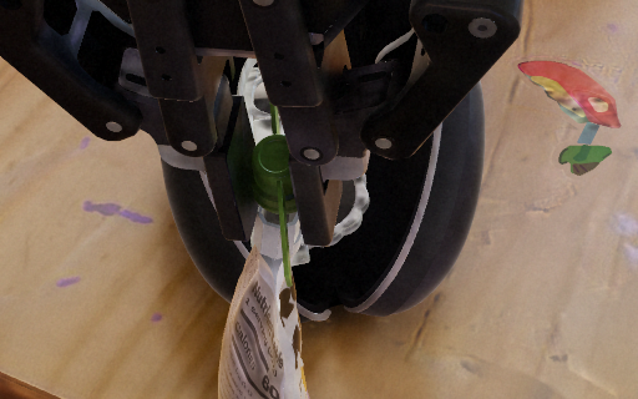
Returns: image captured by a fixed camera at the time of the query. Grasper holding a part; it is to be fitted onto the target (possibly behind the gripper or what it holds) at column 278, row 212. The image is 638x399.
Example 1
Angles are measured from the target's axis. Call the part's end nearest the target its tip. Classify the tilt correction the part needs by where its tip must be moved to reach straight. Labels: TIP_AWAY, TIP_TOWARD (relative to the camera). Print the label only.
TIP_TOWARD
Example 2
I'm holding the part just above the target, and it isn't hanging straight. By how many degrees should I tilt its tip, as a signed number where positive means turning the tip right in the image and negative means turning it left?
-8°
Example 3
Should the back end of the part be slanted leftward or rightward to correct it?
It should be slanted rightward.
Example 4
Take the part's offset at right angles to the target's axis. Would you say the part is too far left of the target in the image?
No
